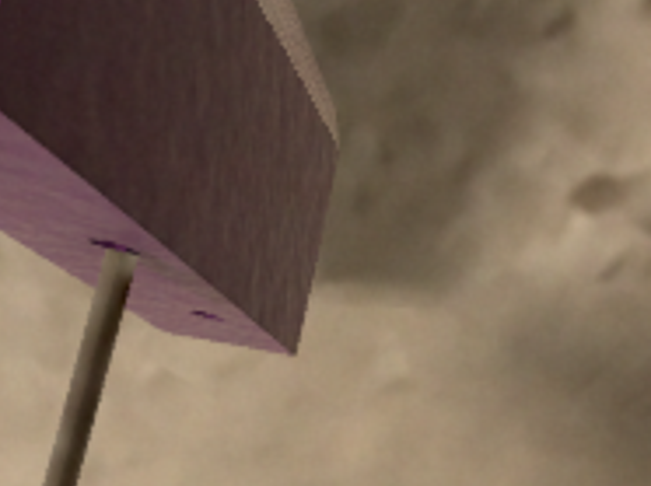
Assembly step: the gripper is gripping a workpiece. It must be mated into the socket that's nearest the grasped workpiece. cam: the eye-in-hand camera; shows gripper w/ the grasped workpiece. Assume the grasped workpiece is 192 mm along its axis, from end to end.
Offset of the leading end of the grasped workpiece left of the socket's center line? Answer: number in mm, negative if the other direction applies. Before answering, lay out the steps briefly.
Leading end at (123,252), socket at (110,245)
Gap along the axis ≈ 1.0 mm
Pushed straight in, it lands at (124,246)
Its miss has a component of 14.1 px right
Scale that way ≈ 6.97 px/mm
Offset = 14.1 / 6.97 = 2.0 mm
Final answer: -2.0
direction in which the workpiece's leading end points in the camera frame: [0.26, -0.96, -0.05]
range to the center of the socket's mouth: 15.5 cm
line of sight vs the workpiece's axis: 87°
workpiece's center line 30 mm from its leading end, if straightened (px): (72,457)
